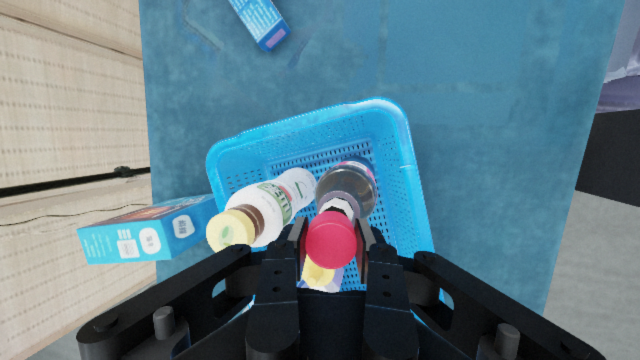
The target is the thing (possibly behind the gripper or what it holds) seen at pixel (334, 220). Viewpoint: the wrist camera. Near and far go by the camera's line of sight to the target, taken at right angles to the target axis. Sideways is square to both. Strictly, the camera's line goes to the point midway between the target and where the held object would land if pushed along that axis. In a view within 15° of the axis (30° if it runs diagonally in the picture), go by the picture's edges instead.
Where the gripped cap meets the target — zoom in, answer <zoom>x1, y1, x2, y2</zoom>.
<zoom>290, 180, 390, 280</zoom>
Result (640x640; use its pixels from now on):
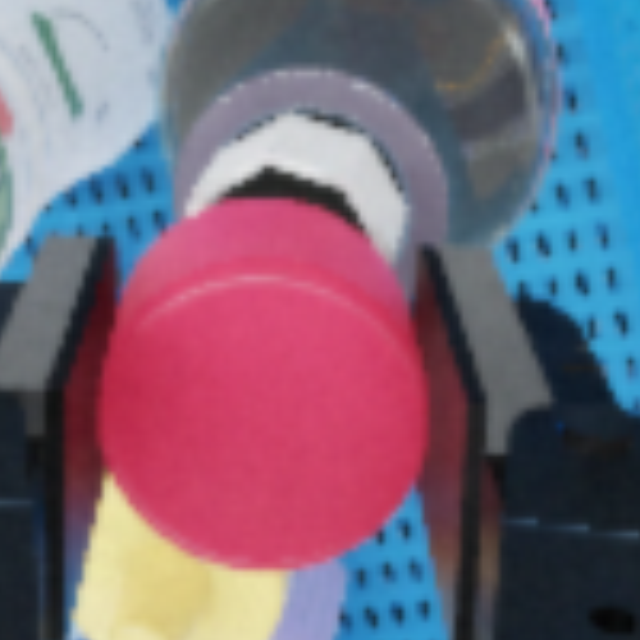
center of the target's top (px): (281, 262)
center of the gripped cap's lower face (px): (262, 340)
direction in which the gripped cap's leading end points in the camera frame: [0.04, -0.17, 0.99]
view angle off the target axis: 21 degrees
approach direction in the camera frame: [0.20, -0.17, 0.96]
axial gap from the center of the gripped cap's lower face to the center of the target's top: 14 mm
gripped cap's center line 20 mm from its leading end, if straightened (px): (227, 423)

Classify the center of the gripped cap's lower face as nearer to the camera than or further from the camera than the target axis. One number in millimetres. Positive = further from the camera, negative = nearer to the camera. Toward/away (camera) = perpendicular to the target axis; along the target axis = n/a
3

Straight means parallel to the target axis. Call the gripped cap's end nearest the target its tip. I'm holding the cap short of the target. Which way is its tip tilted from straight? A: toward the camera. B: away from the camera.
B

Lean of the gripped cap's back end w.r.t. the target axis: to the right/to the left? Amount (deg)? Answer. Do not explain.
right, 8 degrees

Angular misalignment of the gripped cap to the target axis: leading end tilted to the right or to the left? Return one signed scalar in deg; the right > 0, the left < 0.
-8
